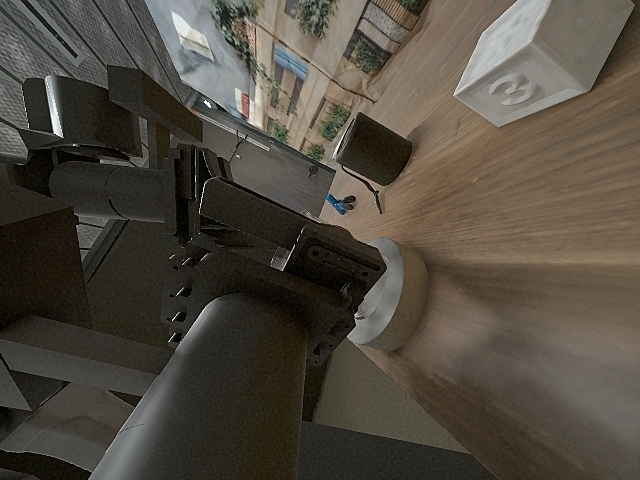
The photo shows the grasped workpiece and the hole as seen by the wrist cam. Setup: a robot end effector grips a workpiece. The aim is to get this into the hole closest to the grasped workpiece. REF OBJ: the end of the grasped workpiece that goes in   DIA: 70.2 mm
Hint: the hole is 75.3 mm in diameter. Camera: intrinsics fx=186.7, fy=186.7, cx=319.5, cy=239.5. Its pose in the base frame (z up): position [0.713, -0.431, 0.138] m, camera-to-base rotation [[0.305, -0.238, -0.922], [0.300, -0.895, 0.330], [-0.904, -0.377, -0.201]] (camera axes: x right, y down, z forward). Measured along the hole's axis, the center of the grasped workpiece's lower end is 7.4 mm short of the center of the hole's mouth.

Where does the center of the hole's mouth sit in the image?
[364, 285]

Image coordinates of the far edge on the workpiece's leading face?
[360, 283]

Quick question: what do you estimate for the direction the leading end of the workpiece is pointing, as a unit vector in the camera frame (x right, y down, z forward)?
[0.87, 0.49, 0.01]

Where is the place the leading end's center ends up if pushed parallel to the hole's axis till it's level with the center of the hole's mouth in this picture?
[376, 288]

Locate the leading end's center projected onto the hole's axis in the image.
[359, 283]

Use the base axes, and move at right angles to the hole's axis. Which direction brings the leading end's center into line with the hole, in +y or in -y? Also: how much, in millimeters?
3.5 mm +y

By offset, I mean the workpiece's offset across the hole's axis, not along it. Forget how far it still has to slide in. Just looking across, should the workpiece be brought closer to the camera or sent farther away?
farther away

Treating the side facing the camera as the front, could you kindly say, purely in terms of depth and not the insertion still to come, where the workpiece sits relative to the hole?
In front of it

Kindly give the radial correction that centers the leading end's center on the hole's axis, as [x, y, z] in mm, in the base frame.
[-23.9, 3.5, 0.0]

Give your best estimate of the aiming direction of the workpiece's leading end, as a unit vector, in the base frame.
[0.14, -0.17, -0.97]

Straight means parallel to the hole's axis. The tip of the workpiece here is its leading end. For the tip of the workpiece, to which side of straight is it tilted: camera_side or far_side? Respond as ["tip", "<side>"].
["tip", "camera_side"]

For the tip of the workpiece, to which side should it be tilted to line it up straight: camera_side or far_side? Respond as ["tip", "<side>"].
["tip", "far_side"]

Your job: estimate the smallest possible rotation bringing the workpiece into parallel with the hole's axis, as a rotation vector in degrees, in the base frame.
[10, 8, 0]

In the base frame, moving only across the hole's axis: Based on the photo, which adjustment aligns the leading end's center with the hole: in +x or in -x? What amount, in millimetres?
23.9 mm -x

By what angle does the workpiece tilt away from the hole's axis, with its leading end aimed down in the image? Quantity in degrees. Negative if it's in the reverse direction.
8

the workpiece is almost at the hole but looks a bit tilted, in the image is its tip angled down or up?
its tip is angled down.
